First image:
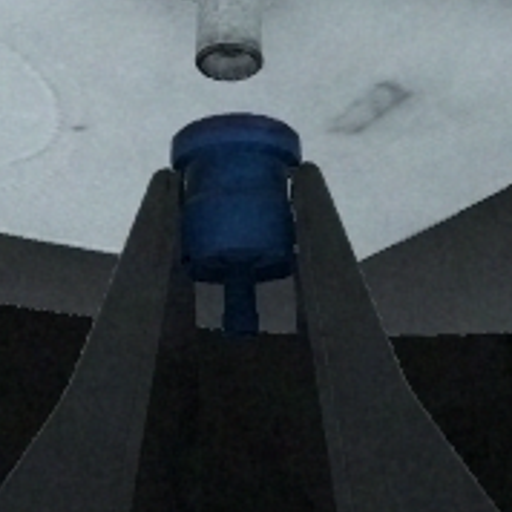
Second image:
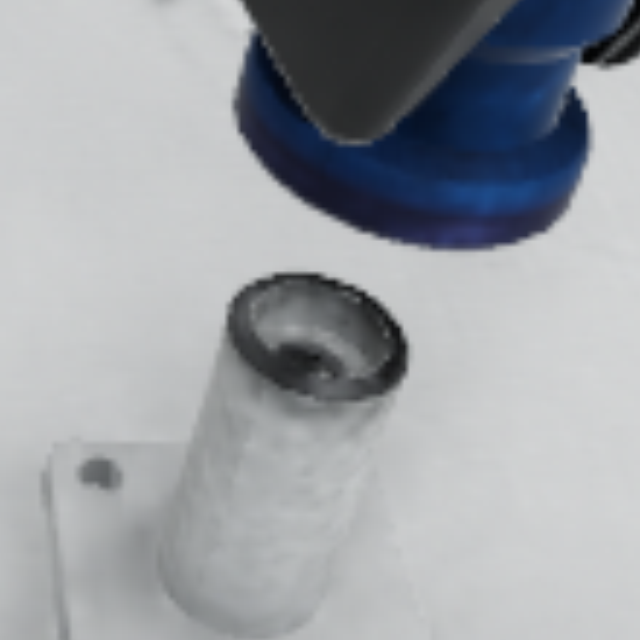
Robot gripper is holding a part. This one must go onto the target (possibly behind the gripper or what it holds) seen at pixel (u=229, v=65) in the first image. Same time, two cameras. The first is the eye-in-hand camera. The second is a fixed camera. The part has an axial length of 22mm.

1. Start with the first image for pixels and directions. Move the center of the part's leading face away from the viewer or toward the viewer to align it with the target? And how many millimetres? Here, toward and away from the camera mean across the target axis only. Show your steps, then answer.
The first image: leading end at (235, 141), target at (229, 65)
The second image: leading end at (402, 146), target at (321, 327)
Let g be the gap along the axis, d the offset away from the first image's camera, and s the offset to the right in the first image
s ≈ 0.7 mm
In the first image it looks 8.5 mm out along the axis: 0.85 g + 0.53 d = 8.5
In the second image it looks 0.8 mm across the axis (right is positive): -0.76 d - 0.65 s = 0.8
Solving: g = 11.0 mm, d = -1.7 mm
=> 1.7 mm away
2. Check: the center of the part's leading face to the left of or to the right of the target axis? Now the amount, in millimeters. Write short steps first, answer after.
Leading end at (235, 141), target at (229, 65)
Gap along the axis ≈ 11.1 mm
Pushed straight on, it lands at (235, 57)
Its miss has a component of 5.8 px to the right
Scale that way ≈ 8.27 px/mm
Offset = 5.8 / 8.27 = 0.7 mm
=> 0.7 mm right
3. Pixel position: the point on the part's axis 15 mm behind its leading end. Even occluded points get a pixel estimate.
(239, 271)
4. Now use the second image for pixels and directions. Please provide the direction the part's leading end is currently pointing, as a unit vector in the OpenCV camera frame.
[-0.25, 0.85, 0.46]
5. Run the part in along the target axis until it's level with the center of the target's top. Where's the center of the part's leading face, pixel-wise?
(332, 355)
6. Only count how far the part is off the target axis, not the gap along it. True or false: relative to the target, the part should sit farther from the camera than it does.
True
